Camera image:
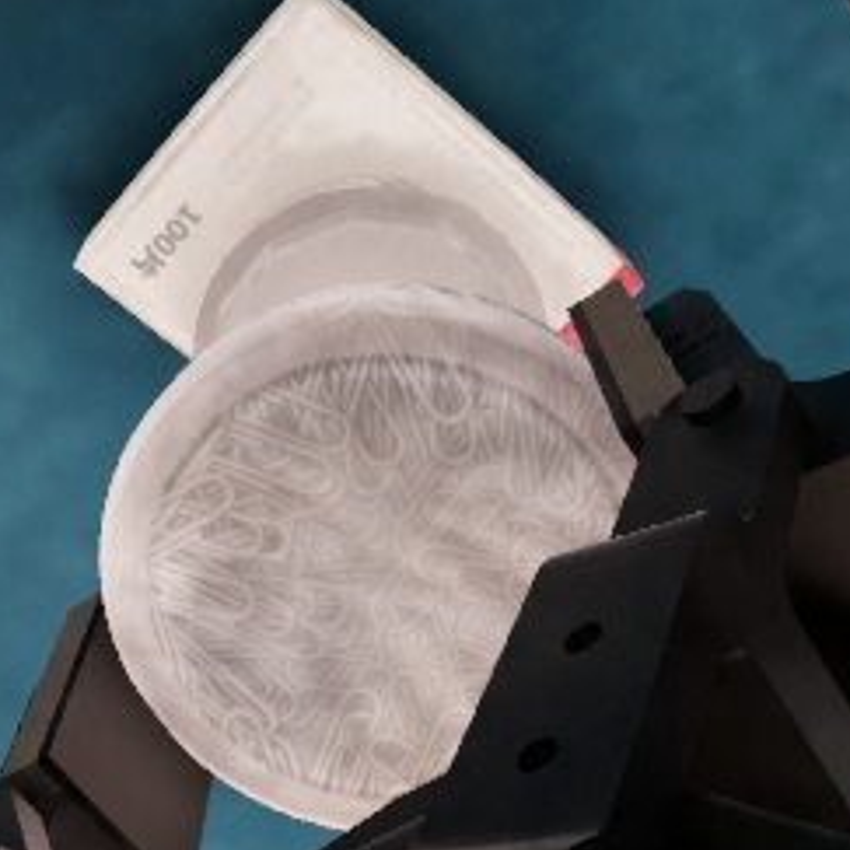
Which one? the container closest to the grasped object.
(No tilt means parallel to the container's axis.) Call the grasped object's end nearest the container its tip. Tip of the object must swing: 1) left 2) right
1

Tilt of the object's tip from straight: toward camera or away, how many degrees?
Away, 9°

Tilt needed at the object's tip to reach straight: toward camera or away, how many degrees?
Toward, 9°

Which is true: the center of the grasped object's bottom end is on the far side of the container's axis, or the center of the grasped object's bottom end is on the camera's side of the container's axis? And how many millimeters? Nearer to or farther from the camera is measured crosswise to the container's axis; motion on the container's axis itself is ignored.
Camera's side, 11 mm

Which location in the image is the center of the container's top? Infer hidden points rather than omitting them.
(375, 379)

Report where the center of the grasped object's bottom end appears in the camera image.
(395, 558)

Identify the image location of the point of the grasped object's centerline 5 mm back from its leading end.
(392, 576)

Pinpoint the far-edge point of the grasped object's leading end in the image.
(421, 793)

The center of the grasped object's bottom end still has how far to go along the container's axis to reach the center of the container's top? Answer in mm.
76 mm

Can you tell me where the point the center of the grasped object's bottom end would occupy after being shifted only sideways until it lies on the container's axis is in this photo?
(408, 639)

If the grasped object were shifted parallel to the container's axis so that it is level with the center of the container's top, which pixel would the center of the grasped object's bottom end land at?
(365, 317)

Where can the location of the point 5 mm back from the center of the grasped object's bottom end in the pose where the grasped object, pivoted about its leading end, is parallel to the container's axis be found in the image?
(398, 582)
